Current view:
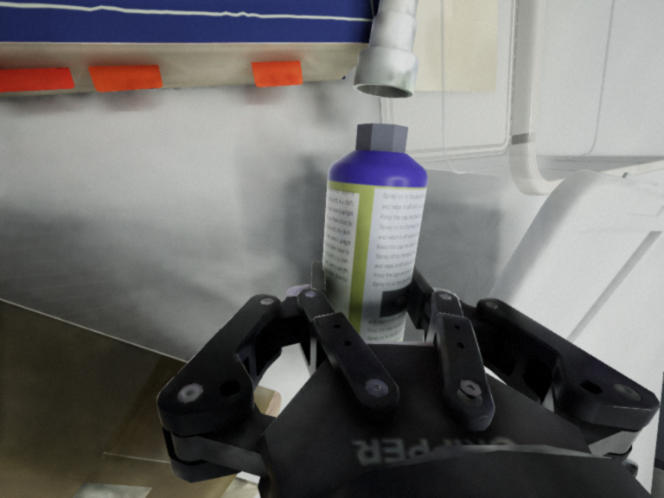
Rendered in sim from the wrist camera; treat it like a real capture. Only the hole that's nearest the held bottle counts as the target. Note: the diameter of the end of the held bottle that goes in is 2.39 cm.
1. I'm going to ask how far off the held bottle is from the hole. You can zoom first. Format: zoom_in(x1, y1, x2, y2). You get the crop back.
zoom_in(240, 0, 590, 350)
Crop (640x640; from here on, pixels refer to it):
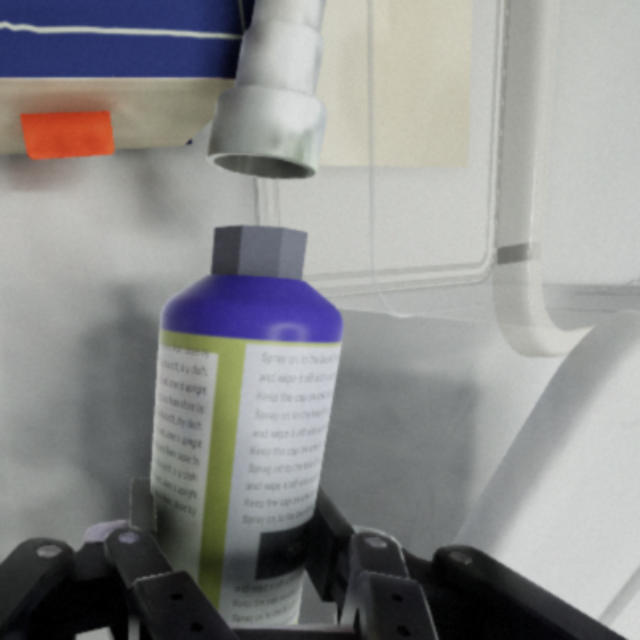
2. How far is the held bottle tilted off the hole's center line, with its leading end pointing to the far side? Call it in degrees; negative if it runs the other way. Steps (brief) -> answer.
Leading end at [259, 232]
50 mm back along its center line: [240, 414]
If it were straight, that would be at [226, 411]
The difference has a component of 1.5 px to the near side
At about 0.82 px/mm, that's 1.5 / 0.82 = 1.8 mm
Its rear end leans asin(1.8 / 50) = 2° that way, so its leading end points to the far side
Answer: +2
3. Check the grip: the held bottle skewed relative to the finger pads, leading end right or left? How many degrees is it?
Right, 1°
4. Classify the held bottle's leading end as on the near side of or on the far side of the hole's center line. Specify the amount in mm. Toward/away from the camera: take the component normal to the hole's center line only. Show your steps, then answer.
Leading end at [259, 232], hole at [260, 167]
Gap along the axis ≈ 17.8 mm
Pushed straight in, it lands at [273, 157]
Its miss has a component of 11.5 px to the near side
Scale that way ≈ 0.82 px/mm
Offset = 11.5 / 0.82 = 14.0 mm
Answer: Near side, 14.0 mm
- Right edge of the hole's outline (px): [309, 173]
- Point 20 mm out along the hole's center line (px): [247, 243]
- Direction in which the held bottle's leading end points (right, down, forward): [0.06, -0.95, -0.30]
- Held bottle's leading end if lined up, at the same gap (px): [248, 235]
